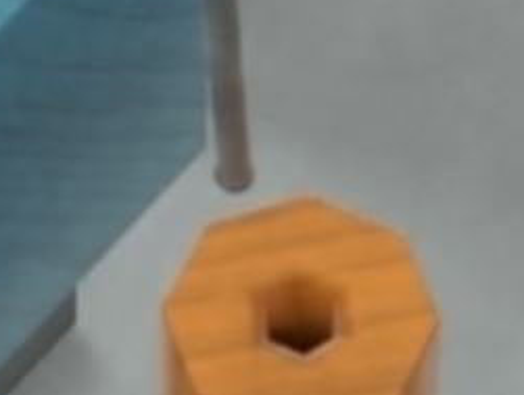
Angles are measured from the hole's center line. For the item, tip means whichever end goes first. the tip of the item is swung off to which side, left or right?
right
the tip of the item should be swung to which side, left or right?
left
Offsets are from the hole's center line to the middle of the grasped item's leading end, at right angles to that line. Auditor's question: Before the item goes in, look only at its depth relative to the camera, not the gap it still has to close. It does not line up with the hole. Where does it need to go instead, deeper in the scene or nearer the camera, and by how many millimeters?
Nearer the camera, 7.4 mm
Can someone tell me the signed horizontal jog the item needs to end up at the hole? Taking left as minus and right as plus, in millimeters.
+5.8 mm
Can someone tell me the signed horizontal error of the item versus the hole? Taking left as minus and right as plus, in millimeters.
-5.8 mm
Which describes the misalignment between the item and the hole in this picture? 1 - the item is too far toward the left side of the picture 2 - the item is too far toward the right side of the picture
1
